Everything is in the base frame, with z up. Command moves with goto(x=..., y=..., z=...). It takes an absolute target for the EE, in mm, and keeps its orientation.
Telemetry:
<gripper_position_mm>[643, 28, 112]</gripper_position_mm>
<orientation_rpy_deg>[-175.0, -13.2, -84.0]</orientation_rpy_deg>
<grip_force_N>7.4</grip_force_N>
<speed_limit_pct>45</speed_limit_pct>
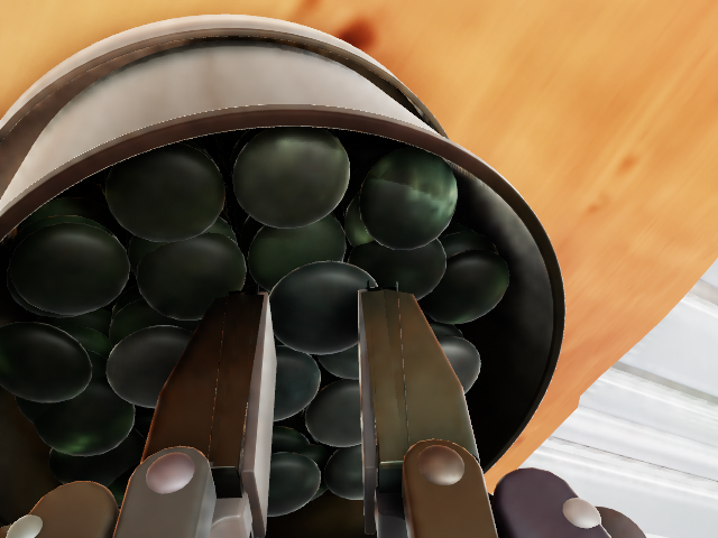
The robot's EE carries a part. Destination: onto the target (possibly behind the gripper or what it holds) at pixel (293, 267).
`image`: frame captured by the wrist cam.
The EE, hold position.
goto(x=643, y=28, z=112)
